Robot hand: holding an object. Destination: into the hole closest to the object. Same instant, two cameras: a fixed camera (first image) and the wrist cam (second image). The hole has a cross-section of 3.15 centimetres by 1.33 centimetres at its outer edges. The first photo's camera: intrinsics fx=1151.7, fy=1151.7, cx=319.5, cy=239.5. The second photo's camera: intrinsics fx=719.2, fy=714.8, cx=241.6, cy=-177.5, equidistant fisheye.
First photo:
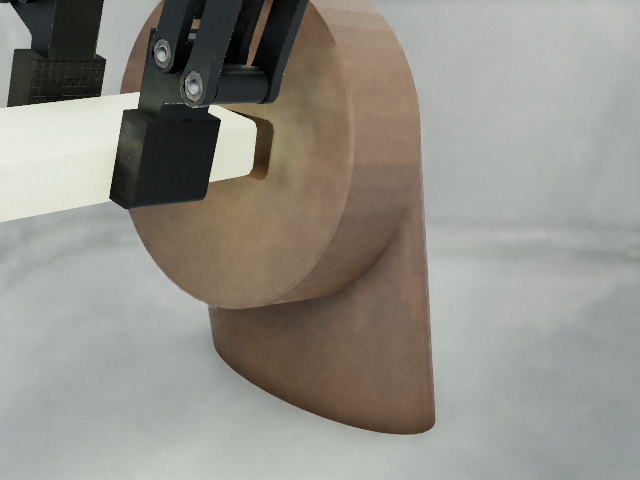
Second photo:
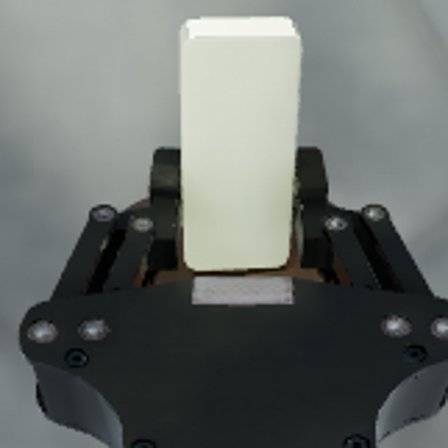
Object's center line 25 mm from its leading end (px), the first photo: (124, 143)
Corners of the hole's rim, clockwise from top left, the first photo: (179, 96), (275, 122), (266, 182), (172, 152)
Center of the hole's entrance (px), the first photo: (221, 137)
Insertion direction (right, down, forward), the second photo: [0.00, 0.96, 0.27]
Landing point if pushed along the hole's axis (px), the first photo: (229, 129)
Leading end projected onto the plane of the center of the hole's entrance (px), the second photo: (235, 265)
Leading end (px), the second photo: (235, 258)
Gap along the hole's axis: 3.7 mm
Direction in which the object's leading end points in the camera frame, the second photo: [-0.02, 0.99, 0.13]
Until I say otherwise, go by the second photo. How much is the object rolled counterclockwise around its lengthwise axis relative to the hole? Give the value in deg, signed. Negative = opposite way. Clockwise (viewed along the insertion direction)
-5
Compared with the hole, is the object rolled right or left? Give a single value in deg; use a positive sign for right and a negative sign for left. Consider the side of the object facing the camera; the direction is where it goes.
-5
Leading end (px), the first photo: (217, 129)
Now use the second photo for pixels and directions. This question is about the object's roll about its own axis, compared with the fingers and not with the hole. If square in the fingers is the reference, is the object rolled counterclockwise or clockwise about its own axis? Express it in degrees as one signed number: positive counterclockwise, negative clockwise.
3
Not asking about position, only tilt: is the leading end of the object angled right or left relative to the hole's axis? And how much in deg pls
1° left
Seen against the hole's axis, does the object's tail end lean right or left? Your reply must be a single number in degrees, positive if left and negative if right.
-1
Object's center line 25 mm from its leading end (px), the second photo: (237, 195)
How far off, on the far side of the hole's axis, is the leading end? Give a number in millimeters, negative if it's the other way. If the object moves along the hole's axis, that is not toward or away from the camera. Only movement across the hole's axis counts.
-2.7
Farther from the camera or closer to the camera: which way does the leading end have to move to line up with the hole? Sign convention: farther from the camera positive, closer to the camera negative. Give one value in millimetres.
2.7
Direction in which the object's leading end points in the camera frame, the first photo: [0.71, -0.18, 0.68]
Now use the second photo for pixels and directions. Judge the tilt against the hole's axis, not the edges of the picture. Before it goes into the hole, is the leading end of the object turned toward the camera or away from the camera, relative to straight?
toward
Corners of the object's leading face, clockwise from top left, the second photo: (187, 247), (280, 243), (286, 268), (188, 272)
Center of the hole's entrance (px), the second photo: (241, 259)
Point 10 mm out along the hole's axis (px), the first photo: (188, 137)
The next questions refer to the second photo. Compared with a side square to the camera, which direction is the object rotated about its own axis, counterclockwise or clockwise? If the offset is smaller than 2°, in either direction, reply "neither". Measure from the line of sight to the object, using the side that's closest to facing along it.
Counterclockwise
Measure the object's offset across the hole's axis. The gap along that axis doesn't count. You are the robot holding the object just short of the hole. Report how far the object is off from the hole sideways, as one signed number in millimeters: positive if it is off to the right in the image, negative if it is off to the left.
-1.8 mm
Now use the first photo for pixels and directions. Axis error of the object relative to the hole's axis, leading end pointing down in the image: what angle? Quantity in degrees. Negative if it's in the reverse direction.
-7
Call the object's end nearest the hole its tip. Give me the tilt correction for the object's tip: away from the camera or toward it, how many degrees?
Away from the camera, 4°
